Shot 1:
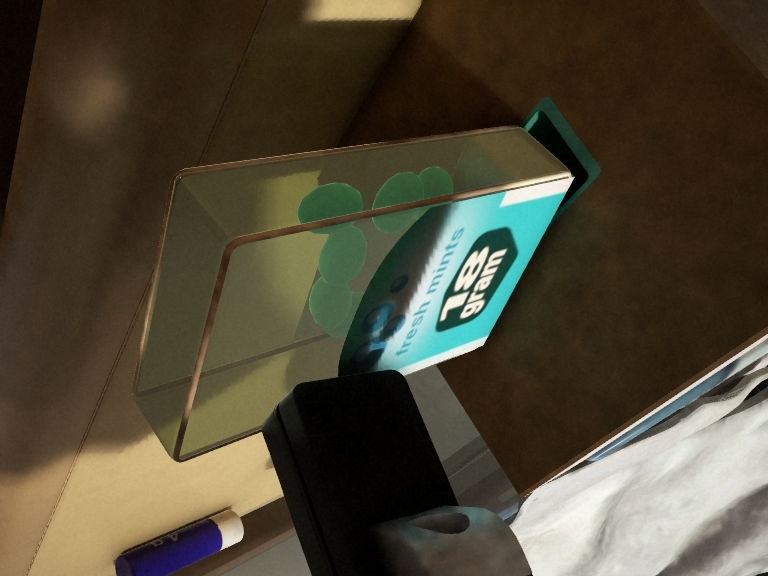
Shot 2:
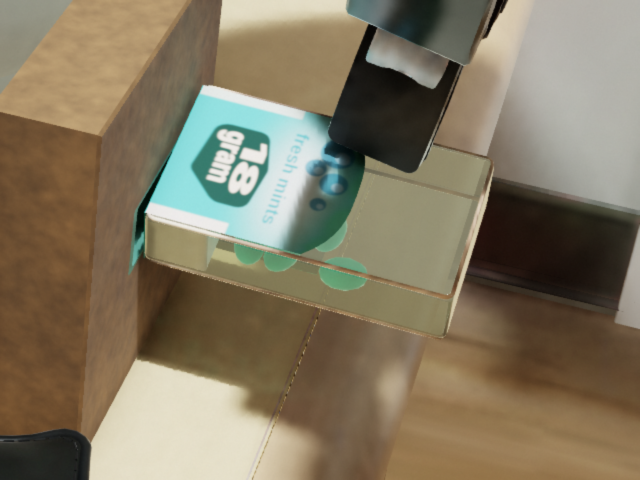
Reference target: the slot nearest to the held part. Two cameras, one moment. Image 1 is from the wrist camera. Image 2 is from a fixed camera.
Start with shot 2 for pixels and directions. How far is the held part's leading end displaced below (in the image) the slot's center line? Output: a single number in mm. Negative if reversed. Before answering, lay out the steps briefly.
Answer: Leading end at (173, 170), slot at (165, 186)
Gap along the axis ≈ 1.2 mm
Pushed straight in, it lands at (168, 168)
Its miss has a component of 18.3 px toward the top of the picture
Scale that way ≈ 4.48 px/mm
Offset = 18.3 / 4.48 = 4.1 mm
=> -4.1
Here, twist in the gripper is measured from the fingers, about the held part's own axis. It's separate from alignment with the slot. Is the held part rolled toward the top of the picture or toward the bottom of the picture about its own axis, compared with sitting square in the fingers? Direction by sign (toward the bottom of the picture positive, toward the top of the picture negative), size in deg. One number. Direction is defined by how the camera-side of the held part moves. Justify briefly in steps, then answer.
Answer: Across its leading end, its midline runs from (142, 239) to (203, 105)
Square in the fingers, that would run from (143, 219) to (201, 124)
So it's rolled about 16° toward the bottom of the picture
=> 16
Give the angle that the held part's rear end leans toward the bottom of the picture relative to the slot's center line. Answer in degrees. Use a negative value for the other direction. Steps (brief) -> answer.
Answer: Leading end at (173, 170)
50 mm back along its center line: (390, 224)
If it were straight, that would be at (390, 222)
The difference has a component of 2.6 px toward the bottom of the picture
At about 4.55 px/mm, that's 2.6 / 4.55 = 0.6 mm
Its rear end leans asin(0.6 / 50) = 1° that way, so its leading end points toward the top of the picture
=> 1
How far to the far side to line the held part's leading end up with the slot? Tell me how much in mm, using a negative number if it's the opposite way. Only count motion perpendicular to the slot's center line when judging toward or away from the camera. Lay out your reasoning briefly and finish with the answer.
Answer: Shot 2: leading end at (173, 170), slot at (165, 186)
Shot 1: leading end at (500, 241), slot at (496, 219)
Let g be the gap along the axis, d the offset away from shot 2's camera, and s the offset downward in shot 2
s ≈ -4.1 mm
In shot 2 it looks 1.0 mm out along the axis: 0.98 g + 0.21 d = 1.0
In shot 1 it looks 0.4 mm out along the axis: 0.67 g + 0.73 d - 0.1 s = 0.4
Solving: g = 1.3 mm, d = -1.2 mm
=> 1.2
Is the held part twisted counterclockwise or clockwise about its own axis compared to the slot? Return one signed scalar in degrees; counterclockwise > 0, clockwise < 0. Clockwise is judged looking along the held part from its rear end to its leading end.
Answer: 14
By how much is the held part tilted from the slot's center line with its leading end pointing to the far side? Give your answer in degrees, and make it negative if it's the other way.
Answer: 0
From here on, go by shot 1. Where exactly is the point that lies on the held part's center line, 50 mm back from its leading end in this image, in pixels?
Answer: (281, 303)
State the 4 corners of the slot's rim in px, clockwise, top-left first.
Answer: (540, 107), (592, 174), (459, 314), (420, 255)
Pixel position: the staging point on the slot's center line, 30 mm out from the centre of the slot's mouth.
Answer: (378, 251)
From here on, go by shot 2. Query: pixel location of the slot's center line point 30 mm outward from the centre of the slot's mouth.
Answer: (294, 218)
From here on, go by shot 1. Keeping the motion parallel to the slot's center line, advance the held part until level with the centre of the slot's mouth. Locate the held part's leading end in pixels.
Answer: (504, 240)
